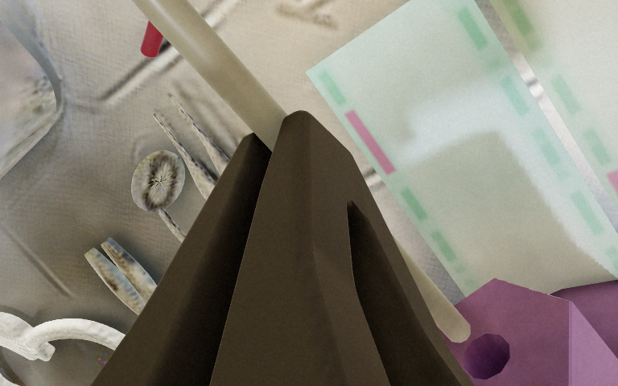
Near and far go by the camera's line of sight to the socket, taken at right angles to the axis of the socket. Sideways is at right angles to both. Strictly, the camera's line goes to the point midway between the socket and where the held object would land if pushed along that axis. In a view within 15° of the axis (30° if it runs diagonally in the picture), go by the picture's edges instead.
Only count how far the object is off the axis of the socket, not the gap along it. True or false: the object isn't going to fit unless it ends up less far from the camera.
True
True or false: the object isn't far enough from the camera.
False
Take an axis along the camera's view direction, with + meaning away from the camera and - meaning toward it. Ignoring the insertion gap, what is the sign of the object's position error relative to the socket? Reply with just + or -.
+
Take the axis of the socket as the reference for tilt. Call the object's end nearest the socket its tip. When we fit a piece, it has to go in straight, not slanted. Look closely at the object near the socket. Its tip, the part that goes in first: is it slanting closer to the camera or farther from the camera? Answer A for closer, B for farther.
B
